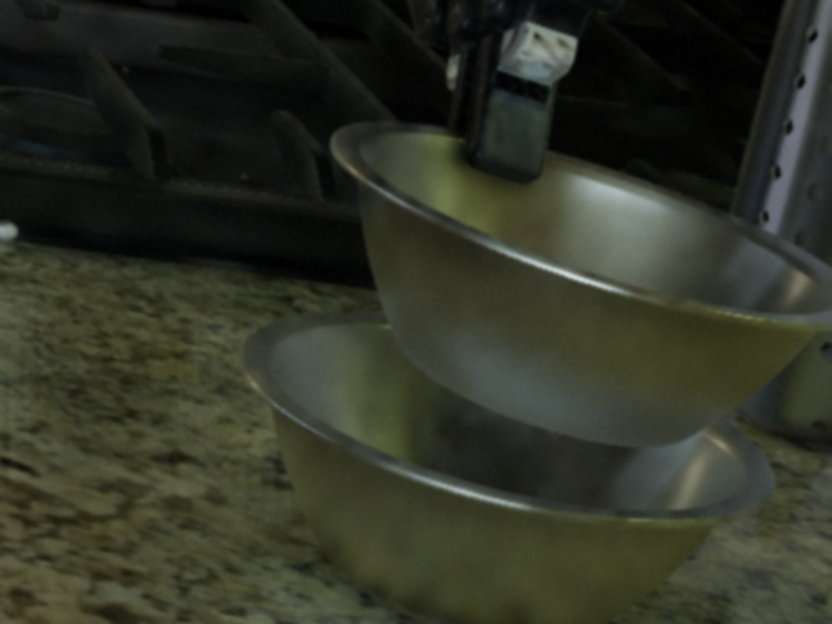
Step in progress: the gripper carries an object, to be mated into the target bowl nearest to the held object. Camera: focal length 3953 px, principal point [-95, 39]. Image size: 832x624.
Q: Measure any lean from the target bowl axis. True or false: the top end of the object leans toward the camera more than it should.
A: False
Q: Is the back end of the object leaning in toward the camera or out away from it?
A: away
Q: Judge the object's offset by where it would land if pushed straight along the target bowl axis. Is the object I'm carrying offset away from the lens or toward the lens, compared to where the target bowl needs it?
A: It's offset toward the lens.
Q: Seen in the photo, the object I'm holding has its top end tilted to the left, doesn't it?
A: No
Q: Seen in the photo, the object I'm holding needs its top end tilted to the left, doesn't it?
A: Yes
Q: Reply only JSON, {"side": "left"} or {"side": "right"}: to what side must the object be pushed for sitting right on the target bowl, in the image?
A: {"side": "left"}
